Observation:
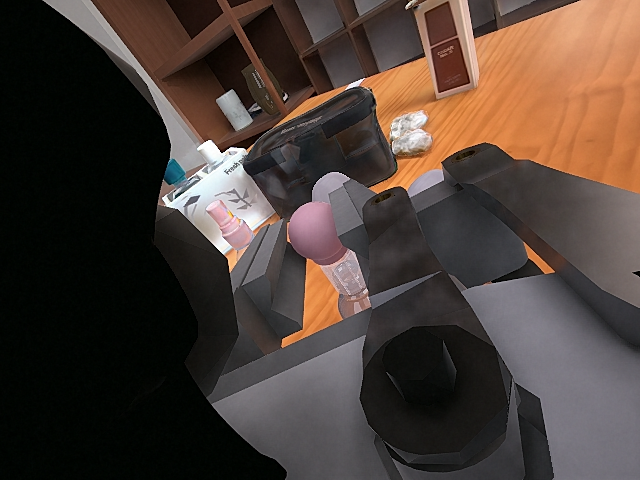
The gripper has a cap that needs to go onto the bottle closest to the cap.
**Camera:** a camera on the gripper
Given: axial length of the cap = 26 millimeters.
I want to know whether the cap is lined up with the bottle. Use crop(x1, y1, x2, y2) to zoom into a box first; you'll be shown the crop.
crop(280, 180, 380, 280)
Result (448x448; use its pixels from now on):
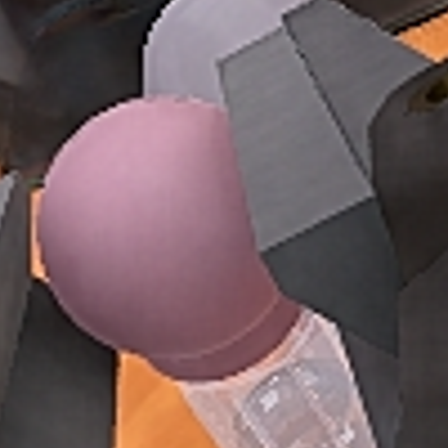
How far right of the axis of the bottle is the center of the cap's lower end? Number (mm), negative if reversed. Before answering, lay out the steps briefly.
Leading end at (221, 306), bottle at (244, 328)
Gap along the axis ≈ 4.0 mm
Pushed straight on, it lands at (238, 332)
Its miss has a component of 7.3 px left
Scale that way ≈ 9.52 px/mm
Offset = 7.3 / 9.52 = 0.8 mm
Answer: -0.8
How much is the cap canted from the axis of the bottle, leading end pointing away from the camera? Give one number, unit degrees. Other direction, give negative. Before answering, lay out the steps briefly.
If it were straight, the cap would be seen about 55° from end-on
It's seen about 45° from end-on
Its tail end leans 55 - 45 = 10° toward the camera, so its leading end points away from the camera
Answer: 10
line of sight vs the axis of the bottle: 53 degrees
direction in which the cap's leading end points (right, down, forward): [0.43, 0.60, 0.68]
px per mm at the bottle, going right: 9.5
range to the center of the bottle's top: 13.7 cm
